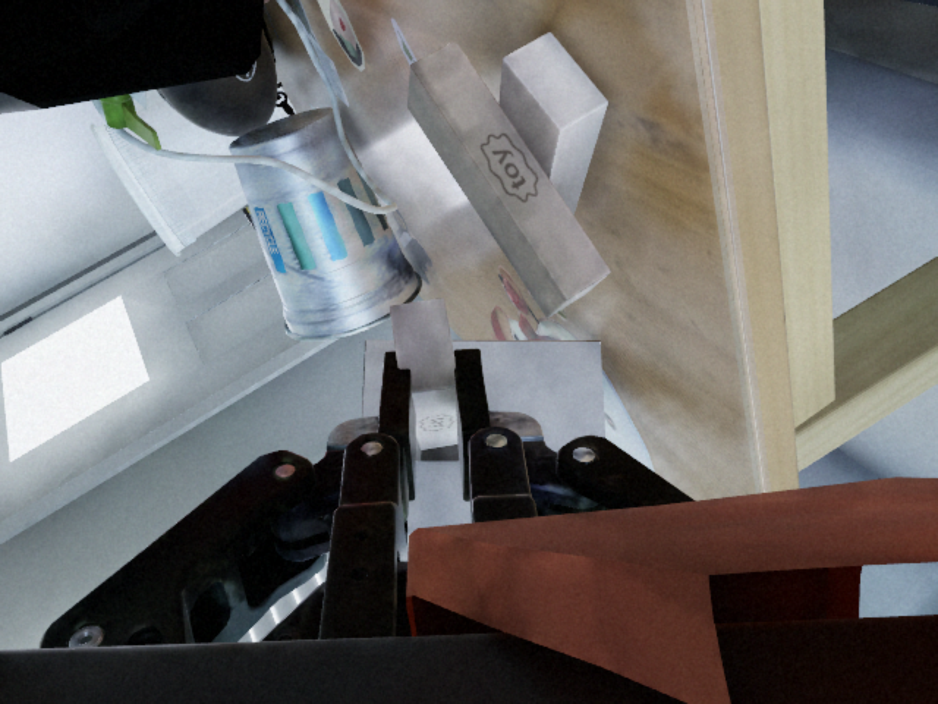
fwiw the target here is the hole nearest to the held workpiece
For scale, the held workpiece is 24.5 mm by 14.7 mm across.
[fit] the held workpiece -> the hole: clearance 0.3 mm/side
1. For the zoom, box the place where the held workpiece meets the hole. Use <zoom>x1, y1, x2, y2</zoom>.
<zoom>330, 310, 540, 520</zoom>
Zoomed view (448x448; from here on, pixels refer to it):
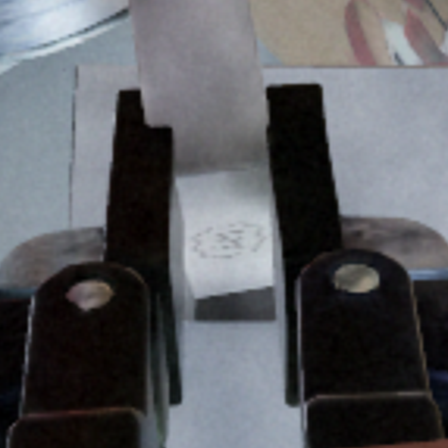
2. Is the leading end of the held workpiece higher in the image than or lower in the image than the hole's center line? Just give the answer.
Higher
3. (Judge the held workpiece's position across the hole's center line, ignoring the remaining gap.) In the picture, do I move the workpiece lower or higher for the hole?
Move it lower in the picture.
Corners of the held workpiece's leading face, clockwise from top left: (171, 154), (259, 140), (283, 284), (193, 299)
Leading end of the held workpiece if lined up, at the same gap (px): (230, 237)
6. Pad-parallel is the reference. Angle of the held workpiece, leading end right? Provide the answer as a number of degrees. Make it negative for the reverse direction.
1
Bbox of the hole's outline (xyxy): [183, 173, 278, 322]
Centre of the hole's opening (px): (231, 247)
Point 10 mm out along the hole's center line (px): (229, 233)
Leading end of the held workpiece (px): (226, 218)
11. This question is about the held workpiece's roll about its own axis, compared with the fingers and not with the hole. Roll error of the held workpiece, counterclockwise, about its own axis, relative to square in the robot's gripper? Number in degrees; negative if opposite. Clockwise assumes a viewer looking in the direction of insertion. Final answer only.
6
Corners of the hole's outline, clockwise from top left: (186, 173), (278, 174), (277, 322), (183, 322)
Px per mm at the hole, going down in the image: 5.9
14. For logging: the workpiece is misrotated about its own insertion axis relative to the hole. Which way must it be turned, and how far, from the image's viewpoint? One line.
clockwise 10 degrees
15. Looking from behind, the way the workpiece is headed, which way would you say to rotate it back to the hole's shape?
Clockwise.
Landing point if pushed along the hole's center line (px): (228, 228)
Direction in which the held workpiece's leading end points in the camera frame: [0.00, 0.31, 0.95]
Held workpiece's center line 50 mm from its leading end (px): (211, 132)
